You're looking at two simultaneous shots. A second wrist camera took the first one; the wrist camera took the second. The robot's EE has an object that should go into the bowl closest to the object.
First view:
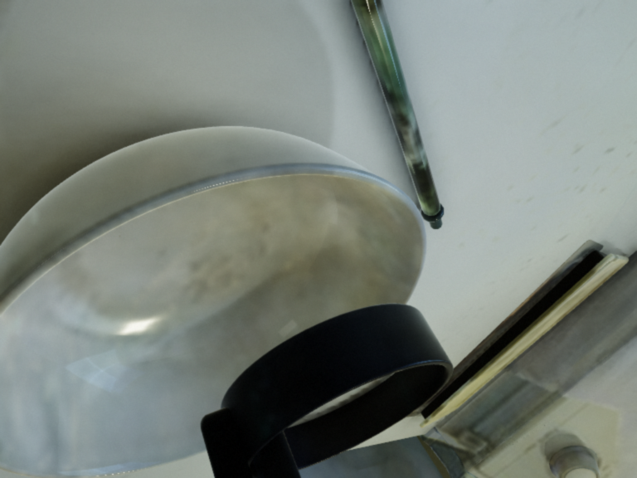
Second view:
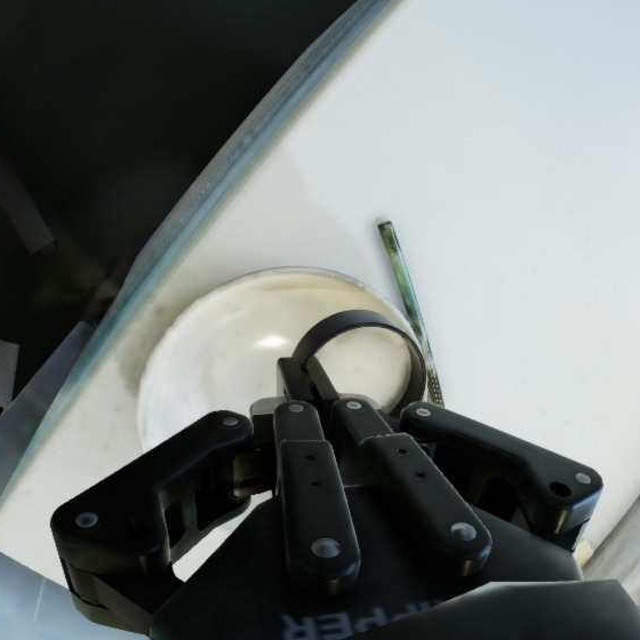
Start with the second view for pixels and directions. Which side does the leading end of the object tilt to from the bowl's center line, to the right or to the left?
Right
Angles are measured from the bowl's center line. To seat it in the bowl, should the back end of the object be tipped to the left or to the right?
right
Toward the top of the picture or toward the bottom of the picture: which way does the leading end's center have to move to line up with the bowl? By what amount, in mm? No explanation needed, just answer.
35.1 mm down
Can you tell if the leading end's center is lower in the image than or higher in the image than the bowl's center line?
Higher
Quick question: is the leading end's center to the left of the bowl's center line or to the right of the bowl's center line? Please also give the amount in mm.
13.6 mm right
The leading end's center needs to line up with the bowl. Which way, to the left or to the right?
Left
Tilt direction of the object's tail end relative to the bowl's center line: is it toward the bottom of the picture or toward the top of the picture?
Down
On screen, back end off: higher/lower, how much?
Lower, 6°
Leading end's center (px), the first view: (324, 365)
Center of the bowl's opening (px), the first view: (225, 349)
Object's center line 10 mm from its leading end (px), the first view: (344, 405)
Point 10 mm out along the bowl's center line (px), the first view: (238, 377)
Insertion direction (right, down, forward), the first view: [-0.47, -0.68, 0.56]
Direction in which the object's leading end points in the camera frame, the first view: [-0.42, -0.76, 0.50]
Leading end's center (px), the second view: (351, 372)
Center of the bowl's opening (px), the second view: (289, 420)
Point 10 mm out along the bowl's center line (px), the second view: (294, 430)
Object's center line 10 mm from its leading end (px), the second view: (359, 384)
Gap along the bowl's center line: 33.5 mm
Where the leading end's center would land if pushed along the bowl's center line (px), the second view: (323, 346)
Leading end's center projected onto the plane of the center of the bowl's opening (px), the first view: (263, 261)
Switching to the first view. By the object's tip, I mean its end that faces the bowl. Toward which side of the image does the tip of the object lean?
Right
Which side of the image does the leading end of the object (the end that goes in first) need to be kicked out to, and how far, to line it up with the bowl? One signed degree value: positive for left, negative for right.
4°
